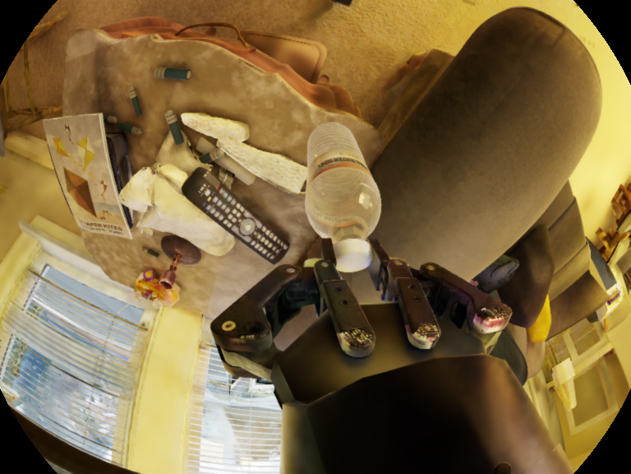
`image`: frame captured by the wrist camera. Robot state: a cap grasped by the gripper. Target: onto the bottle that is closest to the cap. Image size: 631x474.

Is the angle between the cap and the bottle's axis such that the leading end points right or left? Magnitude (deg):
right, 2 degrees
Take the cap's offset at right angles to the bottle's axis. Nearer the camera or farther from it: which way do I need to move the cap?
Nearer the camera.
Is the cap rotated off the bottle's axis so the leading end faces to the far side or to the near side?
near side
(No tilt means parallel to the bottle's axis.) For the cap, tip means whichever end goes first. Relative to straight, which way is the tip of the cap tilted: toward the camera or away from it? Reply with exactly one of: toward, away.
toward
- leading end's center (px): [350, 250]
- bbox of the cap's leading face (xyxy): [329, 238, 370, 260]
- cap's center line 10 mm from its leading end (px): [351, 262]
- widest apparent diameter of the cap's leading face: 41 px
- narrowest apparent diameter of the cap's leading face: 22 px
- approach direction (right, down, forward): [-0.02, -0.70, 0.71]
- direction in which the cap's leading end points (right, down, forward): [-0.02, -0.82, 0.57]
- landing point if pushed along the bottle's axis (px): [349, 246]
